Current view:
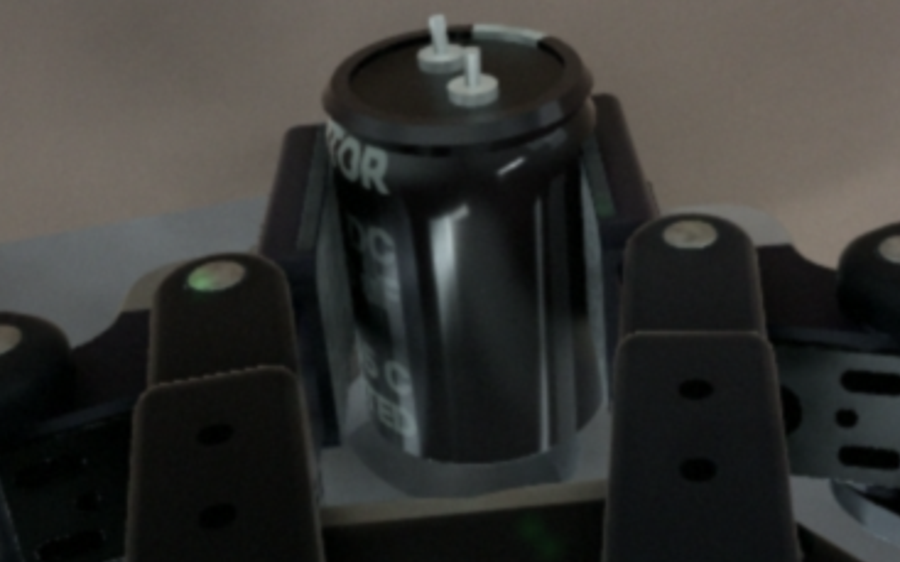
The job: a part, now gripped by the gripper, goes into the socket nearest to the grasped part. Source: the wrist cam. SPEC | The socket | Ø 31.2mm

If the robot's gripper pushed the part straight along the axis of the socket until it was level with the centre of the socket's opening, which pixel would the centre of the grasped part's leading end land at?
(478,426)

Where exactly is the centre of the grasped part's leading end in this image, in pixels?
(486,393)

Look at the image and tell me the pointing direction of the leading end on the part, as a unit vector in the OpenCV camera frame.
[0.04, 0.87, 0.49]

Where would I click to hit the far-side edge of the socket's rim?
(481,355)

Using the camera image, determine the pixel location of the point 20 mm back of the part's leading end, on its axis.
(474,257)

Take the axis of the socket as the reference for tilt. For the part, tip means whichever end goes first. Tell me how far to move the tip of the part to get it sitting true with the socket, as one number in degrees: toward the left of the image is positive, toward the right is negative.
15°

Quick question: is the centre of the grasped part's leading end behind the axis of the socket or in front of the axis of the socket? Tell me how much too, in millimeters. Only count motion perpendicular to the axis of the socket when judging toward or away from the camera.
0.4 mm behind

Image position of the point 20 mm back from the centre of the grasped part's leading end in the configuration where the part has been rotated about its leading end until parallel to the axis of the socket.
(518,261)

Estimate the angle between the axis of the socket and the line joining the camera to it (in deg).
51

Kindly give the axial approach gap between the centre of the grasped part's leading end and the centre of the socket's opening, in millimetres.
5.5
